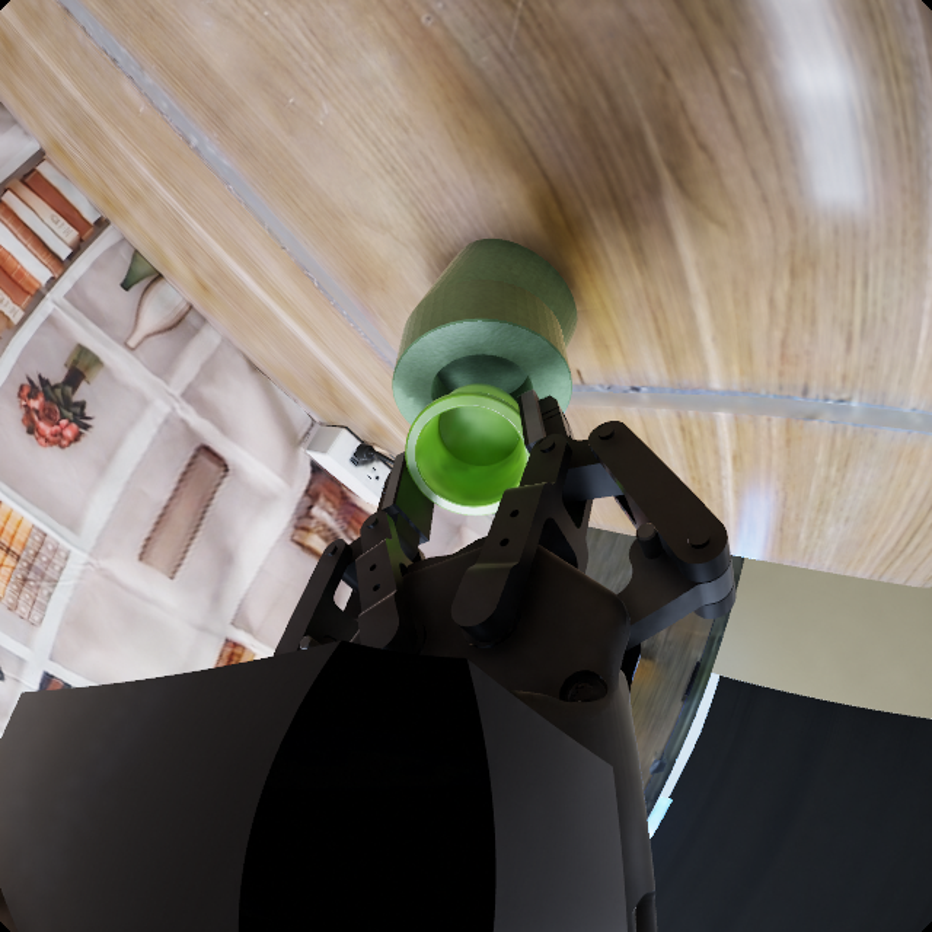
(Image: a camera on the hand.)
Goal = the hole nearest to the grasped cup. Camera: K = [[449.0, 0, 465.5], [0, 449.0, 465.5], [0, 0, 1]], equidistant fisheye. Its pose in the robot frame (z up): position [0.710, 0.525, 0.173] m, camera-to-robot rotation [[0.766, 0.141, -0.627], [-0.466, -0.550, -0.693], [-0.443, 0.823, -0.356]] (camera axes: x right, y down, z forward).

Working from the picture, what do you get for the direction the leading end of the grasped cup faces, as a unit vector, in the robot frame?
[-0.52, -0.43, -0.74]
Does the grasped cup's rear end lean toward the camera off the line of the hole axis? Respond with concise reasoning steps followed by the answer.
If it were straight, the grasped cup would be seen about 47° from end-on
It's seen about 22° from end-on
Its rear end leans 47 - 22 = 25° toward the camera, so its leading end points away from the camera
Final answer: Yes
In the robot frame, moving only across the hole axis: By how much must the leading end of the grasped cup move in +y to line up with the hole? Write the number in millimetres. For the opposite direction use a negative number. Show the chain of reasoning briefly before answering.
Move right ≈ 0.8 mm, along [0.79, -0.45, -0.42]
Move away from the camera ≈ -7.6 mm, along [-0.40, -0.89, 0.21]
y: 0.8 × -0.45 + -7.6 × -0.89 = 6.4 mm
Final answer: 6.4
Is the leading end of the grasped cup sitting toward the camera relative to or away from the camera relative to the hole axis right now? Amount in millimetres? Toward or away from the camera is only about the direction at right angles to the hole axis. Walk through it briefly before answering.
Leading end at (480, 425), hole at (482, 394)
Gap along the axis ≈ 12.4 mm
Pushed straight in, it lands at (480, 406)
Its miss has a component of 11.8 px away from the camera
Scale that way ≈ 1.54 px/mm
Offset = 11.8 / 1.54 = 7.7 mm
Final answer: 7.7 mm away
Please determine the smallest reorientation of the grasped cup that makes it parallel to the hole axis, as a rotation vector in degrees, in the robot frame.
[23, -7, -12]
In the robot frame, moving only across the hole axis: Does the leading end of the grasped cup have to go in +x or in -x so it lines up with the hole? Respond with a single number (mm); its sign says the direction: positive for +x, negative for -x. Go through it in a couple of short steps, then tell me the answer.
Move right ≈ 0.8 mm, along [0.79, -0.45, -0.42]
Move away from the camera ≈ -7.6 mm, along [-0.40, -0.89, 0.21]
x: 0.8 × 0.79 + -7.6 × -0.4 = 3.7 mm
Final answer: 3.7
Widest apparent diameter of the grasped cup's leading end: 89 px
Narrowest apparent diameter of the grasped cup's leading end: 82 px
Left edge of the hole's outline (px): (430, 394)
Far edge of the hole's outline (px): (481, 429)
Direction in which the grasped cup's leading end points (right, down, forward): [0.13, -0.44, 0.89]
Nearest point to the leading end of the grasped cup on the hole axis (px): (481, 414)
